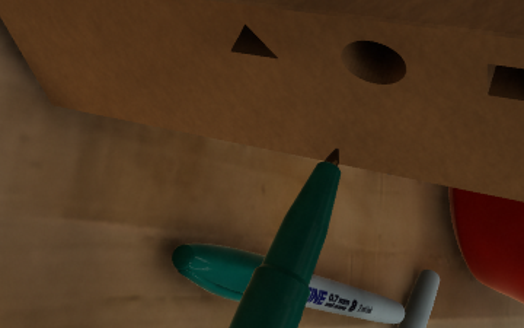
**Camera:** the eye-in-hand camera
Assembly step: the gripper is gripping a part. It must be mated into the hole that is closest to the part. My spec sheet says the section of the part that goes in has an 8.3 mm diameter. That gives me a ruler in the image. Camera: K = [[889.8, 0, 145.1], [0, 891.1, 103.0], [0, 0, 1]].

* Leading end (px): (337, 149)
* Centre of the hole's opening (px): (373, 63)
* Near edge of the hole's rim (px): (380, 43)
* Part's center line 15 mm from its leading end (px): (299, 239)
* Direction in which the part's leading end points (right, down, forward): [0.43, -0.82, 0.38]
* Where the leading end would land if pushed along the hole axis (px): (367, 70)
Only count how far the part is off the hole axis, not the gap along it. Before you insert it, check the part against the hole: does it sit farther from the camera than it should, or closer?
Farther
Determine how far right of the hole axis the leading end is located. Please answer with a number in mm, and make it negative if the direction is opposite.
-0.4
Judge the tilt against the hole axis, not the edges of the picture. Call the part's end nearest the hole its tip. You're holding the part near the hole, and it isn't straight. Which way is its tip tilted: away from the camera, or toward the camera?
toward
